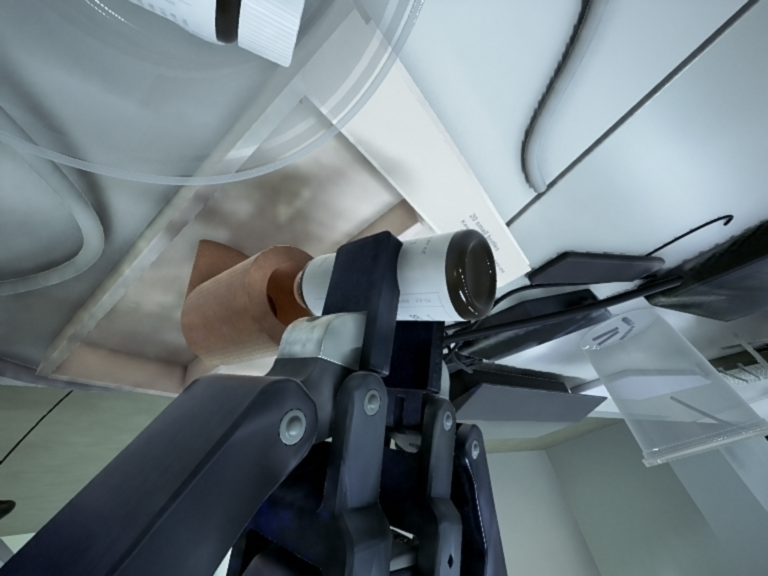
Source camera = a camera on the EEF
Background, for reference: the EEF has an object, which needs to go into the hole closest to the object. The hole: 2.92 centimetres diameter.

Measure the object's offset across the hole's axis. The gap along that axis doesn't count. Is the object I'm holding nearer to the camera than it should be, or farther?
It's nearer than it should be.

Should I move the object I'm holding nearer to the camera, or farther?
I should move it farther.

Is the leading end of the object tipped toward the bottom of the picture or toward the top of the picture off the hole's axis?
Up

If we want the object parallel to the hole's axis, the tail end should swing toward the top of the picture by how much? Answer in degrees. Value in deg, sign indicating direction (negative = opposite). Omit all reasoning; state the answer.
9

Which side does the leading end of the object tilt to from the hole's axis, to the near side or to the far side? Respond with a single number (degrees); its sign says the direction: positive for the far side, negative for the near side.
7

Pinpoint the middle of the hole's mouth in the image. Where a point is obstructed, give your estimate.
(297, 296)

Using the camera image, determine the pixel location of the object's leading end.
(311, 288)

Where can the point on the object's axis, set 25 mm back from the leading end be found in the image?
(356, 284)

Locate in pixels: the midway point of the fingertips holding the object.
(394, 262)

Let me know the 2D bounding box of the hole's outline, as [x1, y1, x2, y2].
[266, 263, 323, 330]

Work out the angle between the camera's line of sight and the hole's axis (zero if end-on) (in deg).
41

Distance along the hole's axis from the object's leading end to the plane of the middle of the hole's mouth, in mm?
13.1 mm

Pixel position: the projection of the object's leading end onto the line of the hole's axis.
(317, 288)

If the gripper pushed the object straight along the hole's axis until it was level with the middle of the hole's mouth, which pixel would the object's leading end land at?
(290, 296)
